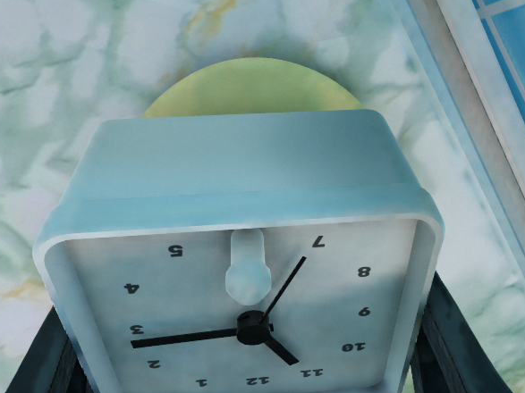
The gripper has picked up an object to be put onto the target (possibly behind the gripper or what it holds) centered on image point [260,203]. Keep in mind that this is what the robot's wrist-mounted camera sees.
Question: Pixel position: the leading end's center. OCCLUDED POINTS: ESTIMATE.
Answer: (249, 220)
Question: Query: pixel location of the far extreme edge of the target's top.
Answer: (273, 329)
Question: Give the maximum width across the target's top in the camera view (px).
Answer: 279 px
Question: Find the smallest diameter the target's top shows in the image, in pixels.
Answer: 264 px
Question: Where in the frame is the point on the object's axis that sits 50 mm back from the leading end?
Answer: (254, 373)
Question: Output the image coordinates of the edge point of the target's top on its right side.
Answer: (395, 188)
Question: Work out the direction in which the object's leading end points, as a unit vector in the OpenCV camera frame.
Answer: [-0.11, -0.61, 0.79]
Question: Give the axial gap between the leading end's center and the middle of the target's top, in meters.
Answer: 0.0291 m
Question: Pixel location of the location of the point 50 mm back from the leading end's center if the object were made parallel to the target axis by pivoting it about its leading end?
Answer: (254, 295)
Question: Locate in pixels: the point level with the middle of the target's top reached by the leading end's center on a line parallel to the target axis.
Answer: (248, 195)
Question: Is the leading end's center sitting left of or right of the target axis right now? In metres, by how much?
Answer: Left, 0.0041 m
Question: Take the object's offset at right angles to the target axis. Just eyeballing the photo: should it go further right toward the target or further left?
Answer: It should go further right.
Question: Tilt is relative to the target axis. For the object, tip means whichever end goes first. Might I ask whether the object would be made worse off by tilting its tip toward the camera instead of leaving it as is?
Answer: Yes
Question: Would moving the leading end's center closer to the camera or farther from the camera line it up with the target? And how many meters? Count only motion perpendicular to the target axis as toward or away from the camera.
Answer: Farther, 0.0036 m
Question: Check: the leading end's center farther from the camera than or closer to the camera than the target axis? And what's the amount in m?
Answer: Closer, 0.0036 m
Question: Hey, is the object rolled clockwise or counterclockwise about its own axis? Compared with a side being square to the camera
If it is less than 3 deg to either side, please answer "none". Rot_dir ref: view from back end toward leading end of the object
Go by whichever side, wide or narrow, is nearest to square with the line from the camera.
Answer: none
